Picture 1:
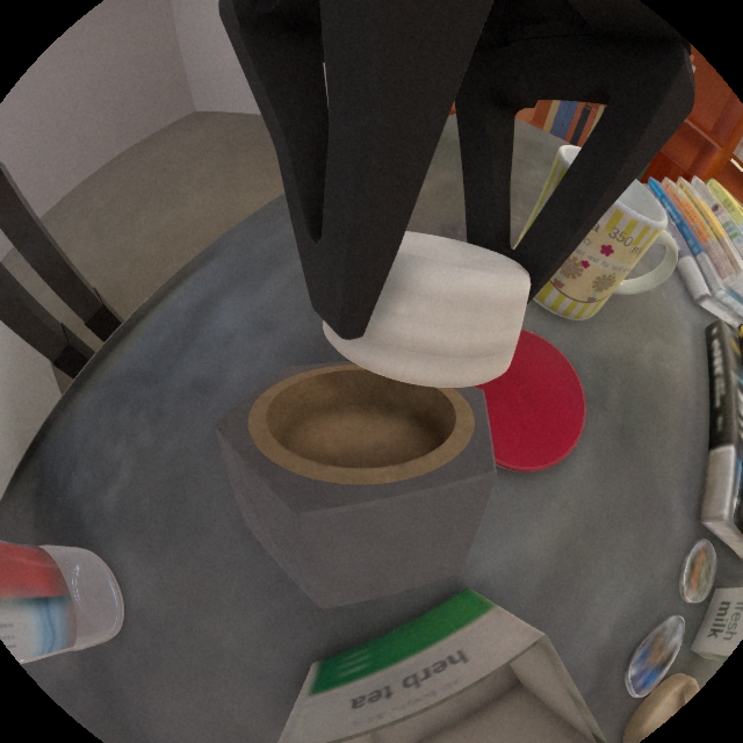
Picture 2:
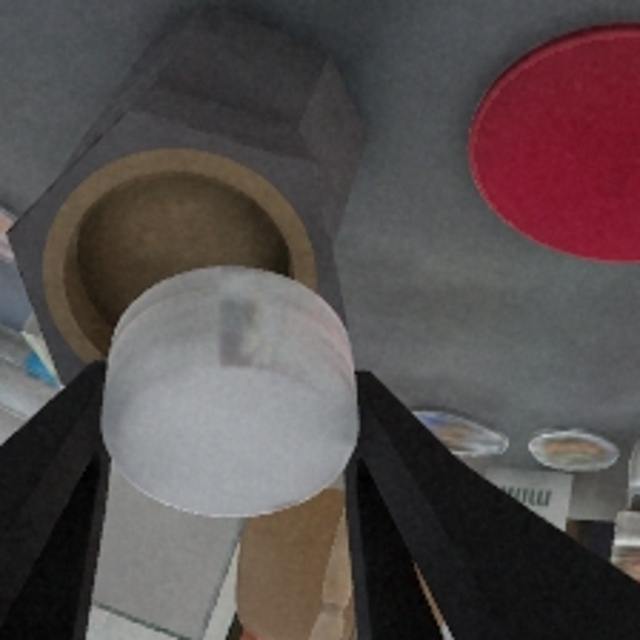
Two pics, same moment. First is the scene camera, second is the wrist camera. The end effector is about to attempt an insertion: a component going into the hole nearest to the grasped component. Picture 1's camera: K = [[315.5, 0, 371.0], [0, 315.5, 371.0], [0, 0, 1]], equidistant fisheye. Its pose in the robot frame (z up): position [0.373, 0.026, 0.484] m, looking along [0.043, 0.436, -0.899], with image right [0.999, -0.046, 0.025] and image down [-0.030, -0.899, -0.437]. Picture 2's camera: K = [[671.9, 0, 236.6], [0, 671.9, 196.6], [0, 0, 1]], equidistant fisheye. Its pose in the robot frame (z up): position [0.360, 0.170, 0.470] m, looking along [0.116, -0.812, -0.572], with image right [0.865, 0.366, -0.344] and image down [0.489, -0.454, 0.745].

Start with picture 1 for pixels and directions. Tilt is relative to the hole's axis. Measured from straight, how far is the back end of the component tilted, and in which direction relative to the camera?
9°, toward the camera
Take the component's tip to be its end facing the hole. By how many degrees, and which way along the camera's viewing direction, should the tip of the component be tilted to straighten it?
9° toward the camera
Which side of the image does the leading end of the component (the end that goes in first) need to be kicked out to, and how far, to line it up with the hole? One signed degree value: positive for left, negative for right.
-6°
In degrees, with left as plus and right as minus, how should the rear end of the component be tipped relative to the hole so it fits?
+6°
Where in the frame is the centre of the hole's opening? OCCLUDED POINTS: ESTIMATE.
(361, 406)
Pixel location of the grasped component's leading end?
(418, 335)
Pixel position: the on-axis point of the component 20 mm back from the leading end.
(435, 246)
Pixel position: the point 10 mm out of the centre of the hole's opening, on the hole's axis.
(361, 368)
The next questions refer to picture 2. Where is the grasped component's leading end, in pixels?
(230, 362)
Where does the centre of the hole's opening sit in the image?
(177, 284)
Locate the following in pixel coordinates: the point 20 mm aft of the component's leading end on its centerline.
(229, 447)
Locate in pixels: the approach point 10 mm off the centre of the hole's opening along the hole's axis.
(173, 306)
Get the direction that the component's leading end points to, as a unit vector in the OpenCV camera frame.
[0.00, -0.45, 0.89]
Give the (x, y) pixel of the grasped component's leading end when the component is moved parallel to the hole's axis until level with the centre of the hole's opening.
(231, 316)
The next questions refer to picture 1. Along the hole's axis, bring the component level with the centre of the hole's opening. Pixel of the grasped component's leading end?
(413, 407)
